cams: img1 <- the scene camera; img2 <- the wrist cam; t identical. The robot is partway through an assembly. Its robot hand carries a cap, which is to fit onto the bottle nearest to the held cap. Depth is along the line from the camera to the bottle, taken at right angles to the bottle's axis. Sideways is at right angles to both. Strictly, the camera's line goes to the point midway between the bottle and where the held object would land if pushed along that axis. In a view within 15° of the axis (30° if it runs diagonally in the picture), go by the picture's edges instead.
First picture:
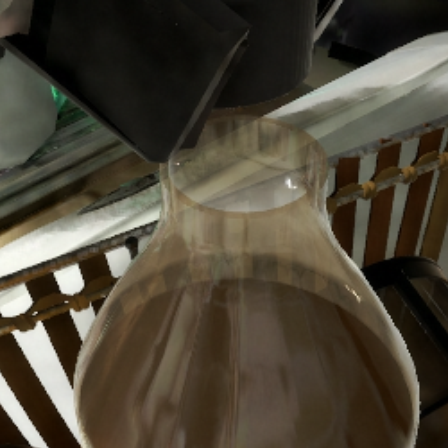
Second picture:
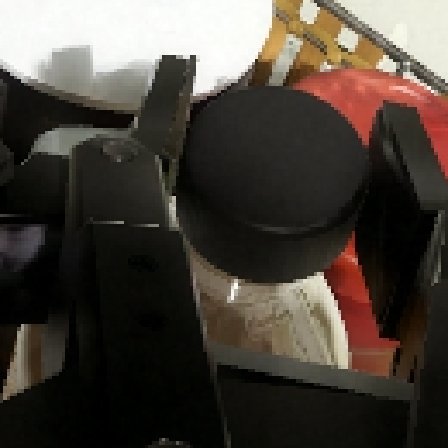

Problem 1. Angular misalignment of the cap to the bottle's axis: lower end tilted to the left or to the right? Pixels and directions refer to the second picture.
right
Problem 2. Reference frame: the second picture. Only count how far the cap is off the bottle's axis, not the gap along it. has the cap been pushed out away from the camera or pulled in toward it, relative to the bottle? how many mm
pulled in toward the camera, 6.7 mm
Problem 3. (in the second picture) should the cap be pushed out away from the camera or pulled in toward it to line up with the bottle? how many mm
pushed out away from the camera, 6.7 mm
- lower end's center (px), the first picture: (205, 59)
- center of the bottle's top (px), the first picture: (244, 162)
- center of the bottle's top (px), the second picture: (248, 218)
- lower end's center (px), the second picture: (265, 203)
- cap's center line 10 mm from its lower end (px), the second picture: (276, 167)
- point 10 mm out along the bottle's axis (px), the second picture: (264, 186)
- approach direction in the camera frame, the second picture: [-0.25, 0.68, 0.69]
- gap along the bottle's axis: 14.9 mm
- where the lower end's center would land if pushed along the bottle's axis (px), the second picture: (241, 250)
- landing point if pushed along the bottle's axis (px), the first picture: (207, 148)
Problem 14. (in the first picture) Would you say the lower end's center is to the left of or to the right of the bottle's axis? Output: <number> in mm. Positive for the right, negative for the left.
-5.6
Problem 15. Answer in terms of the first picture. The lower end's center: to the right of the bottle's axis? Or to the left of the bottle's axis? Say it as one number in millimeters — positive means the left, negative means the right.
5.6
